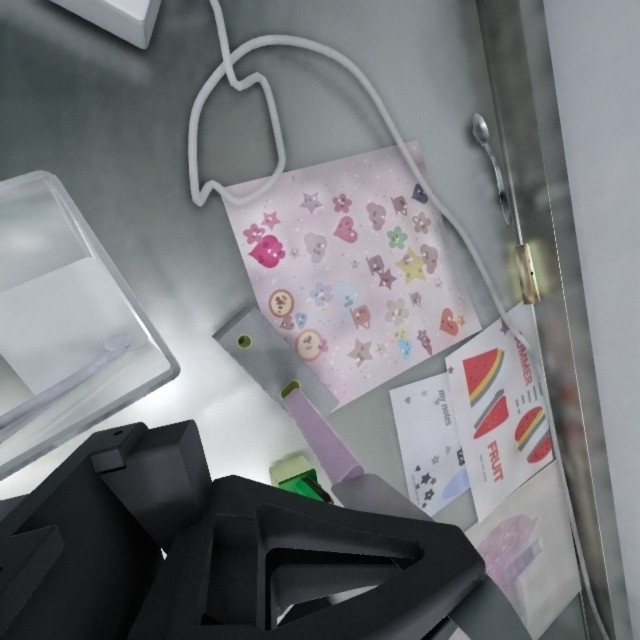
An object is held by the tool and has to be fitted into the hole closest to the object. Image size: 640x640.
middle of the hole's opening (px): (290, 390)
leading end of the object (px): (291, 395)
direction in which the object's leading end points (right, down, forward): [-0.31, -0.11, 0.94]
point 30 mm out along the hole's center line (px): (306, 401)
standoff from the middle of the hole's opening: 4.9 mm
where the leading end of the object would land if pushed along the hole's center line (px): (289, 394)
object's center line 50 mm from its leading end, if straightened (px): (321, 417)
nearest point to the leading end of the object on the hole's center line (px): (292, 392)

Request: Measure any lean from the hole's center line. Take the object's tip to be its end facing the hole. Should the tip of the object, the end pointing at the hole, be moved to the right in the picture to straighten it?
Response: No

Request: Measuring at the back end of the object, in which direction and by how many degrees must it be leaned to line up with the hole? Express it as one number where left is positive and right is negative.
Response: -6.8°

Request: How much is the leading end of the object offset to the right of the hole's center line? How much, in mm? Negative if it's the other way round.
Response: -0.8

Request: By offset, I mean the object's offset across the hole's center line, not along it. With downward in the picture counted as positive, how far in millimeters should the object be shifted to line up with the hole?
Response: -2.7 mm

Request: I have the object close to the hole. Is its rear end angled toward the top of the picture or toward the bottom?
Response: Bottom

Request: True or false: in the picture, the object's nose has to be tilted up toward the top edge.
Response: False
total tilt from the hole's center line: 7.9°
